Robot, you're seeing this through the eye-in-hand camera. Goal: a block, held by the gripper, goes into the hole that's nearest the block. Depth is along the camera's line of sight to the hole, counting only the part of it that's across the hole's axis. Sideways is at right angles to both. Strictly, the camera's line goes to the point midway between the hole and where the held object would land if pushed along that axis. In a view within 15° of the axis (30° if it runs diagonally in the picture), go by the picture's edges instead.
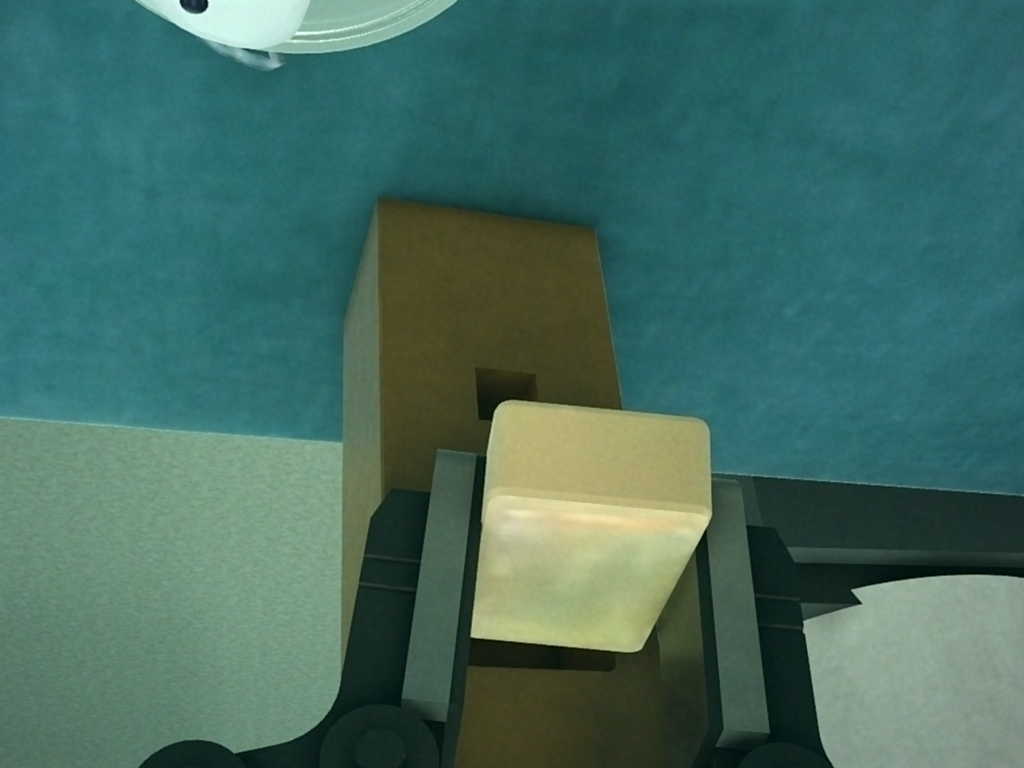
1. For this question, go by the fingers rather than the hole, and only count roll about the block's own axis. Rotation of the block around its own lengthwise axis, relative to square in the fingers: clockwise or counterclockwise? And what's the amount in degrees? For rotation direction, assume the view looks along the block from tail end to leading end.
0°

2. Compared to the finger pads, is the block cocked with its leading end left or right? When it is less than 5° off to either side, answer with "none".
none

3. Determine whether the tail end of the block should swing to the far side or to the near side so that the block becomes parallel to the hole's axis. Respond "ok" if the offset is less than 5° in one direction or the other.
Far side

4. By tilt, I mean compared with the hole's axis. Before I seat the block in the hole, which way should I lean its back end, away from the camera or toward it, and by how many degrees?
Away from the camera, by 7 degrees.

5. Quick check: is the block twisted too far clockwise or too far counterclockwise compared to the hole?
clockwise

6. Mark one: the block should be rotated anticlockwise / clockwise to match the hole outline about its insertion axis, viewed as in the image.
anticlockwise

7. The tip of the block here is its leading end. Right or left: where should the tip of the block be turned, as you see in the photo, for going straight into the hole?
left

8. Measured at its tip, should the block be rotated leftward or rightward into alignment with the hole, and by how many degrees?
Leftward, 7°

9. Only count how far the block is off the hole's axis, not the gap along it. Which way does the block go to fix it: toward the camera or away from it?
Away from the camera, 7.5 mm.

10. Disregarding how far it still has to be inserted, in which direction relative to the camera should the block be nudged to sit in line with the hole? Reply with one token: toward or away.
away

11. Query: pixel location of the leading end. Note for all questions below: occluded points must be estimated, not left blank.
(550, 605)

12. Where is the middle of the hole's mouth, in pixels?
(527, 620)

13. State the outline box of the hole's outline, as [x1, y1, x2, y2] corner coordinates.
[438, 569, 617, 672]

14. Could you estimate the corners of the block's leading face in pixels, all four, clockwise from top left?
(469, 552), (637, 571), (635, 659), (460, 639)

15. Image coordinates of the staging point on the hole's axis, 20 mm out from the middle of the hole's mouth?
(565, 562)

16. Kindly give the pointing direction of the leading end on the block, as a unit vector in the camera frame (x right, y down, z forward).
[-0.10, 0.57, 0.82]

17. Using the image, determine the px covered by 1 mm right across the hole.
6.2

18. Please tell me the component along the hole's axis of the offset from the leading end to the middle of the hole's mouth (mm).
19.8

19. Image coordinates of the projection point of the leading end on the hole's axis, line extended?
(565, 563)

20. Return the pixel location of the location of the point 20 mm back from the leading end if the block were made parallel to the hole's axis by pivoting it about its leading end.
(595, 538)

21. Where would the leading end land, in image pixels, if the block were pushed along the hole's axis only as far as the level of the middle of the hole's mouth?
(513, 660)
